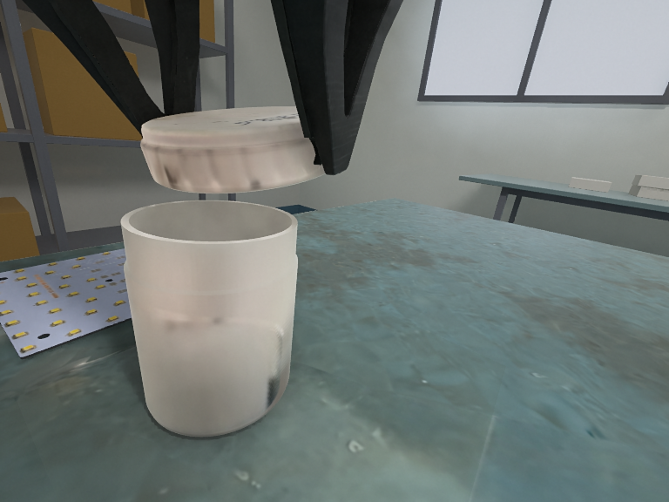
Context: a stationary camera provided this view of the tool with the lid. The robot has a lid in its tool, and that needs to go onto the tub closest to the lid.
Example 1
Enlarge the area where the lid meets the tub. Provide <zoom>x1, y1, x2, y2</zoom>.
<zoom>70, 10, 480, 420</zoom>
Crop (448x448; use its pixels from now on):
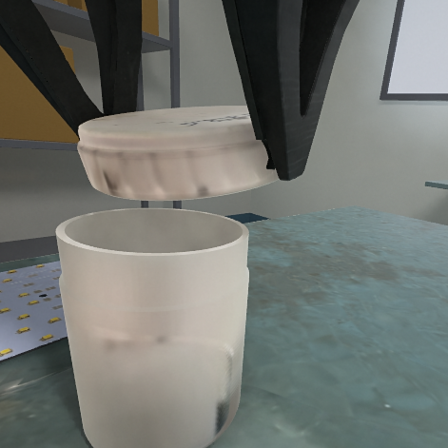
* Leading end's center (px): (199, 168)
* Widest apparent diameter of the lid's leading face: 205 px
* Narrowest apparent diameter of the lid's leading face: 50 px
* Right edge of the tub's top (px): (248, 228)
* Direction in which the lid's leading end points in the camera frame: [0.03, 0.86, 0.51]
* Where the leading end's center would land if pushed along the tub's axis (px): (199, 220)
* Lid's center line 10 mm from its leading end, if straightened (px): (199, 135)
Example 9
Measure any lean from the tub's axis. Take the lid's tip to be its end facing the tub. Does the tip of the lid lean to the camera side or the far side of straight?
It leans to the far side, by 7.8°.
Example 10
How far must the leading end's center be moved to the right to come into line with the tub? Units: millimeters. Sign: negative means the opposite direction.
-11.5
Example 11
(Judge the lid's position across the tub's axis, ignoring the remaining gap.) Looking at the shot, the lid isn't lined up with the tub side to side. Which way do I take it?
Left
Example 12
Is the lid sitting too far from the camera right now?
Yes
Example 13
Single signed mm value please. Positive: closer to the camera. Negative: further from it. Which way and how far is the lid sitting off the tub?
-9.2
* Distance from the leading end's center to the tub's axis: 14.7 mm
